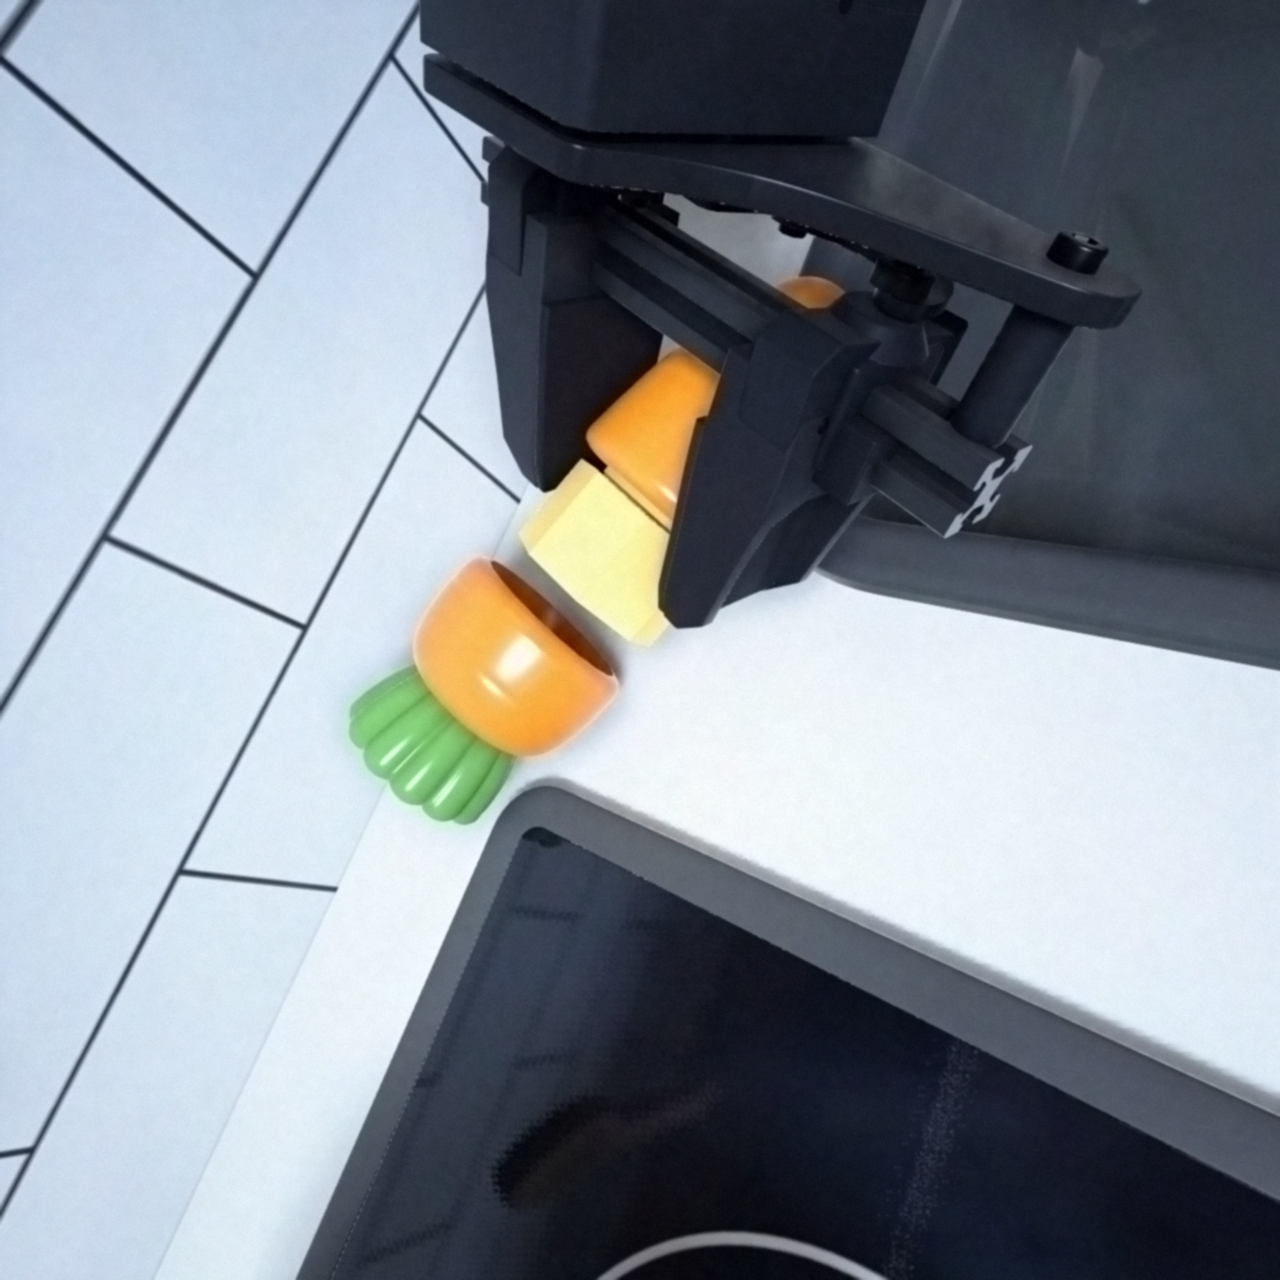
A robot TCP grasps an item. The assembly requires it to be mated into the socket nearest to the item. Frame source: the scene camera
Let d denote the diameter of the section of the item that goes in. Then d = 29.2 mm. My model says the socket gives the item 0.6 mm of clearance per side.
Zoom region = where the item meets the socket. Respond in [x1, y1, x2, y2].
[470, 500, 800, 830]
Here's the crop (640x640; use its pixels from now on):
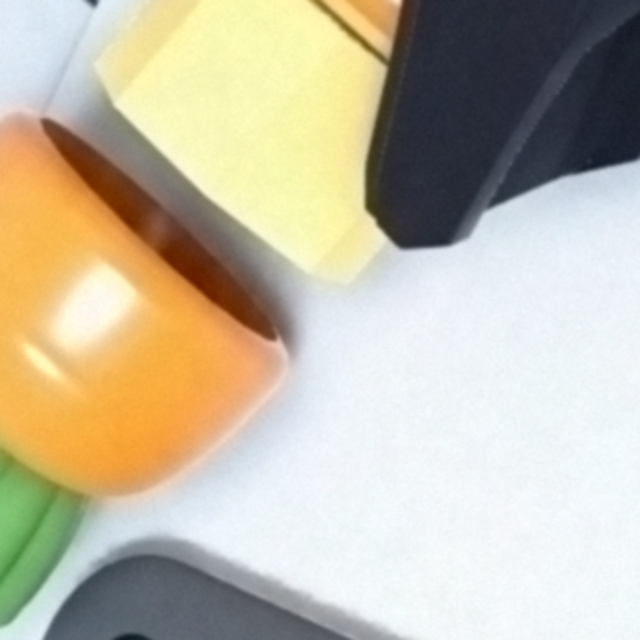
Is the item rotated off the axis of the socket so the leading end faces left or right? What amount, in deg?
2.5 deg right
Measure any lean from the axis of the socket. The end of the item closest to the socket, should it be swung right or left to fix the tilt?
It should be swung left.
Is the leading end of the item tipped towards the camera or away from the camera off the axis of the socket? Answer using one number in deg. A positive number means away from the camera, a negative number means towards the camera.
4.3
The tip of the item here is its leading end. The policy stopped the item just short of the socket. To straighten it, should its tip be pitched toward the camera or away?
Its tip should be pitched toward the camera.
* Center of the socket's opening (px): (161, 230)
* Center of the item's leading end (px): (222, 176)
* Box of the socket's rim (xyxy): [41, 118, 277, 343]
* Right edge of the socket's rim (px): (279, 341)
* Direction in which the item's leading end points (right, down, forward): [-0.66, 0.74, 0.14]
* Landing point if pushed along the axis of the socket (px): (165, 235)
